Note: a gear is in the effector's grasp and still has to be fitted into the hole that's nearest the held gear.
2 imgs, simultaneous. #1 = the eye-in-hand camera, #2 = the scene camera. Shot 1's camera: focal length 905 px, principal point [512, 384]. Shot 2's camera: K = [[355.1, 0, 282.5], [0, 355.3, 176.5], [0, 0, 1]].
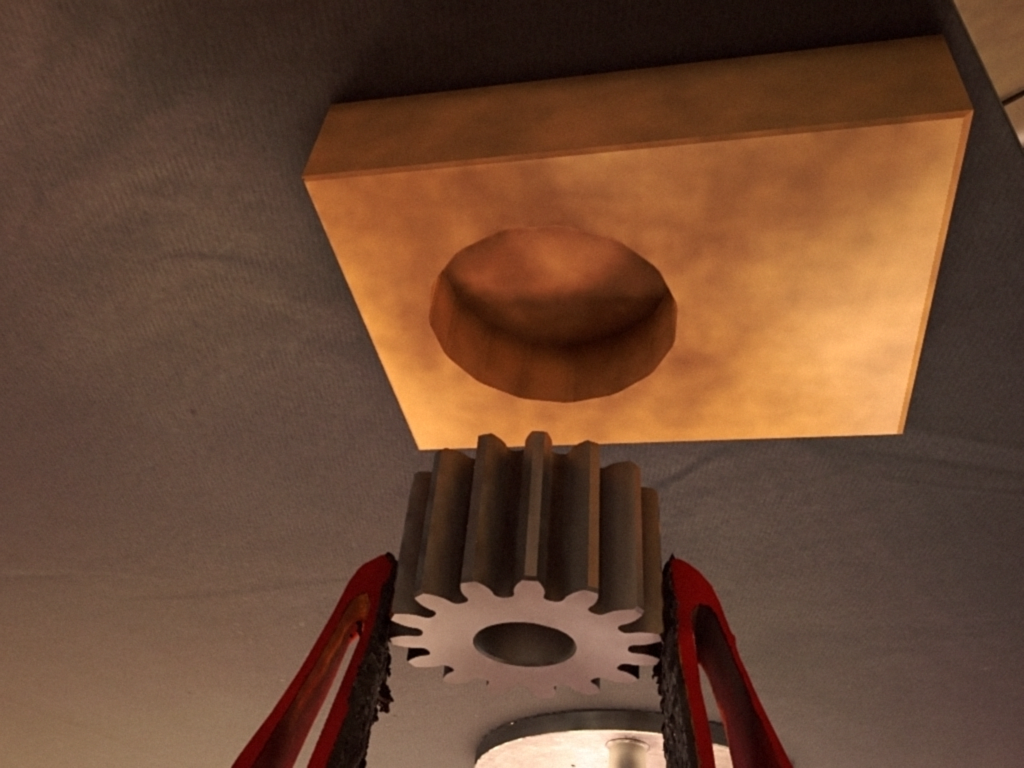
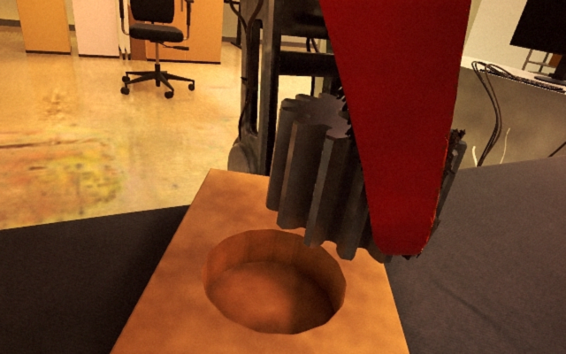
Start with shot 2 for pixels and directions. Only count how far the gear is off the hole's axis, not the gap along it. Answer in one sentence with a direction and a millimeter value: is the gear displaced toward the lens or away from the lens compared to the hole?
It is displaced 1.4 mm toward the lens.
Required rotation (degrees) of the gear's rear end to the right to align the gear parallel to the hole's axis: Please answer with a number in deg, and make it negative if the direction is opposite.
-0.5
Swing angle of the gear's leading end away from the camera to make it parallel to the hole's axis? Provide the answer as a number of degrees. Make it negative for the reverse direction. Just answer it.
1.5
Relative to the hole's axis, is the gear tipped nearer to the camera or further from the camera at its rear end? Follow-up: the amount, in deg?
further, 1.5 degrees
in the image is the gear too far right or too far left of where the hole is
too far right
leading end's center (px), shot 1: [533, 504]
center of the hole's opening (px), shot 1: [551, 323]
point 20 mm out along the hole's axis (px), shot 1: [543, 410]
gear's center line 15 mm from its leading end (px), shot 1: [528, 584]
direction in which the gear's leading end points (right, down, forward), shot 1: [0.07, -0.76, 0.64]
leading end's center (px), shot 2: [345, 210]
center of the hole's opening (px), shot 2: [275, 272]
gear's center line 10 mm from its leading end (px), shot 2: [354, 176]
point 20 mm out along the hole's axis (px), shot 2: [283, 219]
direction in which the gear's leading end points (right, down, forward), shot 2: [-0.15, 0.89, 0.44]
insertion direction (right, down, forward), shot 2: [-0.13, 0.88, 0.46]
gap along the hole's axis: 27.9 mm
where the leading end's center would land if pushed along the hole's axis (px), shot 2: [325, 288]
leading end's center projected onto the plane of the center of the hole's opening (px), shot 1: [545, 381]
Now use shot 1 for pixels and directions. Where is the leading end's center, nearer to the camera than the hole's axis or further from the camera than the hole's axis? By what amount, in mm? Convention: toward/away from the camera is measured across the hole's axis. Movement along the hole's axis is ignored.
further, 15.9 mm
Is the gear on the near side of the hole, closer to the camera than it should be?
No
